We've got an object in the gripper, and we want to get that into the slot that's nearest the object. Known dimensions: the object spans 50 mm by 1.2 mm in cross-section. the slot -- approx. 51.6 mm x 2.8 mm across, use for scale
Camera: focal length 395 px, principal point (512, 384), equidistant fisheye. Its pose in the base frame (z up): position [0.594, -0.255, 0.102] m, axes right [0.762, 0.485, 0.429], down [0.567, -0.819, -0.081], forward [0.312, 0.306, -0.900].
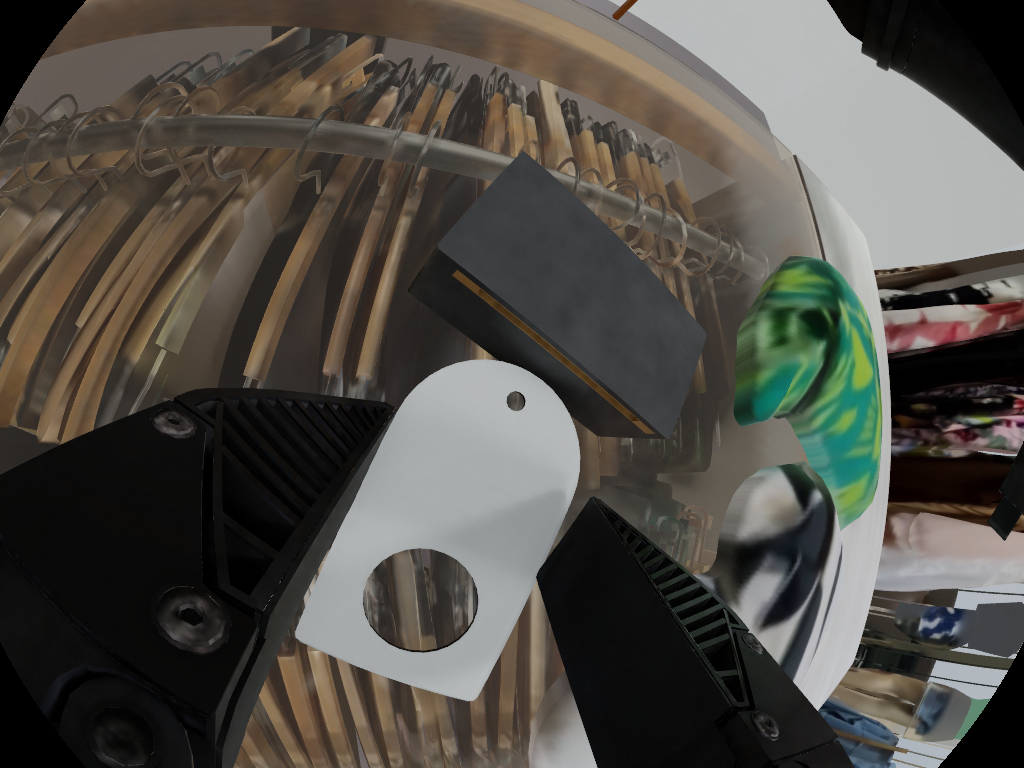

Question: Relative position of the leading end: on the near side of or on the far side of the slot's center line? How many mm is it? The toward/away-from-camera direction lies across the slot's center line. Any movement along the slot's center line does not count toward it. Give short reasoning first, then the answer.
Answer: Leading end at (528, 372), slot at (566, 362)
Gap along the axis ≈ 1.6 mm
Pushed straight in, it lands at (531, 367)
Its miss has a component of 21.5 px to the far side
Scale that way ≈ 1.57 px/mm
Offset = 21.5 / 1.57 = 13.7 mm
Answer: 13.7 mm to the far side
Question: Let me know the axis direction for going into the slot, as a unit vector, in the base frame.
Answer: [0.00, 1.00, 0.00]
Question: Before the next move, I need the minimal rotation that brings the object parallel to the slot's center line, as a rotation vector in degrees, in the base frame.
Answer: [1, 0, -5]
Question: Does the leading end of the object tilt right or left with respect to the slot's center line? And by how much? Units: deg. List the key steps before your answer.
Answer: Leading end at (528, 372)
50 mm back along its center line: (445, 550)
If it were straight, that would be at (429, 542)
The difference has a component of 18.4 px right
At about 4.17 px/mm, that's 18.4 / 4.17 = 4.4 mm
Its rear end leans asin(4.4 / 50) = 5° that way, so its leading end points left
Answer: 5 degrees left
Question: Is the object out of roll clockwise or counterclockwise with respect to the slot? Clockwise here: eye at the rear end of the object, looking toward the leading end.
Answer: Counterclockwise
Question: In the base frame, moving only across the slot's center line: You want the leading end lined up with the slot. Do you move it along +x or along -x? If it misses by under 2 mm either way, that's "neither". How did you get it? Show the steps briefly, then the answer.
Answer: Move right ≈ 6.7 mm, along [0.92, 0.00, 0.38]
Move to the far side ≈ -13.7 mm, along [0.38, 0.00, -0.92]
x: 6.7 × 0.92 + -13.7 × 0.38 = 1.0 mm
Answer: neither
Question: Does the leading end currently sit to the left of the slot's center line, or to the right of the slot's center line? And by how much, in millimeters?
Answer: 6.7 mm left
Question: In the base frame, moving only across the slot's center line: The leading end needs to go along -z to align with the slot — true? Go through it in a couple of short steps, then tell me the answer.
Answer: Move right ≈ 6.7 mm, along [0.92, 0.00, 0.38]
Move to the far side ≈ -13.7 mm, along [0.38, 0.00, -0.92]
z: 6.7 × 0.38 + -13.7 × -0.92 = 15.2 mm
Answer: No
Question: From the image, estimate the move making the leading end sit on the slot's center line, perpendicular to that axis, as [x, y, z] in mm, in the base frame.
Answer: [1.0, 0.0, 15.2]
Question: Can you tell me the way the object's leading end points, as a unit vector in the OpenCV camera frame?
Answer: [0.41, -0.86, 0.30]
